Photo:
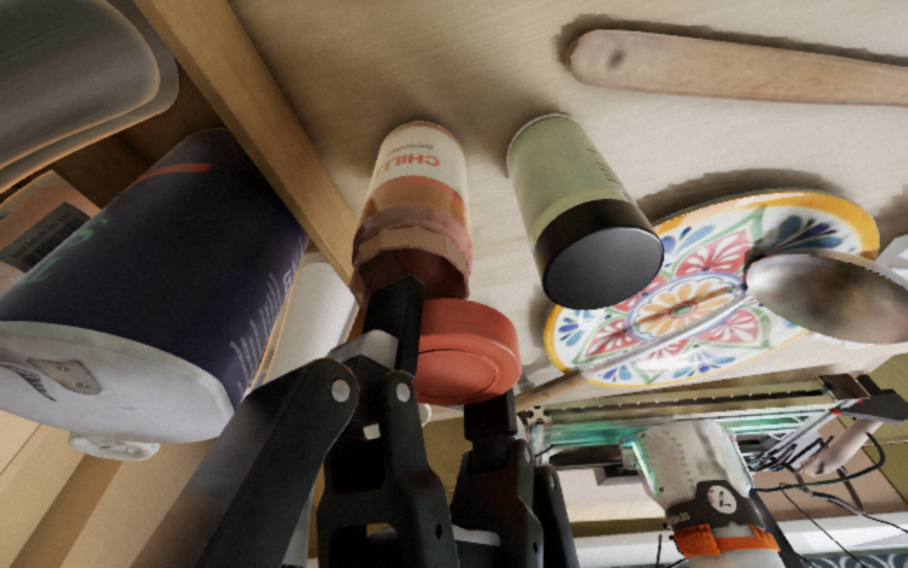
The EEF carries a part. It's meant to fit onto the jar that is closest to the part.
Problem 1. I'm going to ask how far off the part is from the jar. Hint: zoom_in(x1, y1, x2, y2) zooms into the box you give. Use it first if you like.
zoom_in(290, 140, 630, 480)
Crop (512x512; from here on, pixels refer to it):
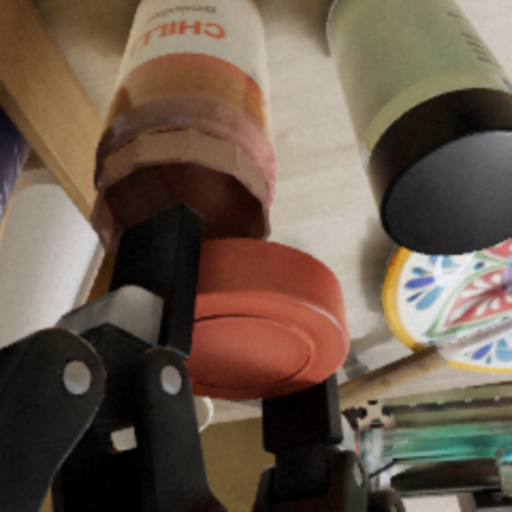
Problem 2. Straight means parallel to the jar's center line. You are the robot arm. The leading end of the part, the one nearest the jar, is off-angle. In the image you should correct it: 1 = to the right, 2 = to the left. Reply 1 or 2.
2
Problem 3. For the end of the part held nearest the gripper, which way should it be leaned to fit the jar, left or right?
right
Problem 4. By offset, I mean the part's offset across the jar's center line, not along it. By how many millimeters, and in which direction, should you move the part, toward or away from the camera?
10.6 mm toward the camera
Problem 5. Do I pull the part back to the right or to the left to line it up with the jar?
left
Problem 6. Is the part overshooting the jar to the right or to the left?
right
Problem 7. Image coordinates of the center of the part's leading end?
[238, 304]
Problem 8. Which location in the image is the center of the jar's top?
[181, 226]
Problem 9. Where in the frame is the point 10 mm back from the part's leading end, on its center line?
[238, 338]
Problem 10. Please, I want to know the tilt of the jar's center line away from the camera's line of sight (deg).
47.3
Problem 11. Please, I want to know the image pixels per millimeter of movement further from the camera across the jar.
2.5
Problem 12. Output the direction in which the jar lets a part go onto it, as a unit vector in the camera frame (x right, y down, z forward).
[-0.03, -0.72, 0.69]
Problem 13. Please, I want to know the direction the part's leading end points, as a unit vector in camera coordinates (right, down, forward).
[0.00, -0.74, 0.68]
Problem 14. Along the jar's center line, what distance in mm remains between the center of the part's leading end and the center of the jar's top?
18.1 mm
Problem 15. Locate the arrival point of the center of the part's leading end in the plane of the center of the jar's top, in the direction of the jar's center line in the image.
[237, 252]
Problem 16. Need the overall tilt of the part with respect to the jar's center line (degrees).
2.2
